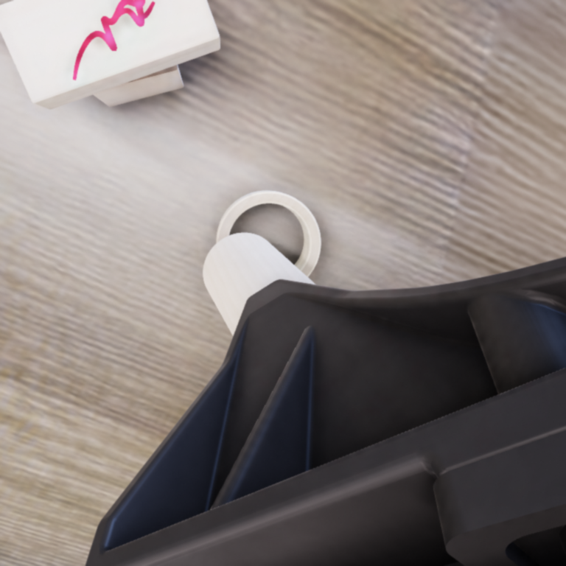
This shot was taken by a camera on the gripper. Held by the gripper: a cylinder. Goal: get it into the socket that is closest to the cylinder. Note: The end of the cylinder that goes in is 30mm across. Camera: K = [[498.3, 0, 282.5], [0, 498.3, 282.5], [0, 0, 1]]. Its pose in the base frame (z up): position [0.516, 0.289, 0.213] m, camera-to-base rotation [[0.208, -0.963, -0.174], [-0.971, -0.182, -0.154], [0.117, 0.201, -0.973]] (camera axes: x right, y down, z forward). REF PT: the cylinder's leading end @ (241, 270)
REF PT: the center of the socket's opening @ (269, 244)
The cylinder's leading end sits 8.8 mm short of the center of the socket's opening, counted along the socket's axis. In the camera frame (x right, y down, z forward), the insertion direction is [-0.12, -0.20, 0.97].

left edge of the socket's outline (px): (227, 245)
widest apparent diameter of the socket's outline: 84 px
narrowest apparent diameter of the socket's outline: 82 px
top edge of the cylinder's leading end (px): (242, 232)
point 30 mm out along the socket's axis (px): (277, 255)
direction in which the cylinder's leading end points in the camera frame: [-0.33, -0.35, 0.88]
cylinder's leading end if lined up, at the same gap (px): (271, 247)
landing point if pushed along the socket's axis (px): (240, 266)
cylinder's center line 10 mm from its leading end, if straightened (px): (242, 275)
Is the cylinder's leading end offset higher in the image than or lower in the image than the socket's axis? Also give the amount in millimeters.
9 mm lower
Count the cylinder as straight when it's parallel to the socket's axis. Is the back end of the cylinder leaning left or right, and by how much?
Right, 13°
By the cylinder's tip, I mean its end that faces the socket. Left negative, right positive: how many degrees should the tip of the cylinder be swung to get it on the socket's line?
13°
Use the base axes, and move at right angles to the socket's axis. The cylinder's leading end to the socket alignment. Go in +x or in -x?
+x
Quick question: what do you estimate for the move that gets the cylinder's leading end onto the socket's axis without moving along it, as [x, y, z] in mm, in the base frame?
[11.0, -9.5, 0.0]
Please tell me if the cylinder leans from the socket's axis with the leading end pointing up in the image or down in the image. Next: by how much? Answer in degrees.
9 degrees up
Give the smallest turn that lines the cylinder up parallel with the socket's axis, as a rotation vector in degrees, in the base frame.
[-14, 7, 0]
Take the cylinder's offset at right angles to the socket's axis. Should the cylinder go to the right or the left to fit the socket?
It should go to the right.
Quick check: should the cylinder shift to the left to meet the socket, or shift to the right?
It should shift to the right.
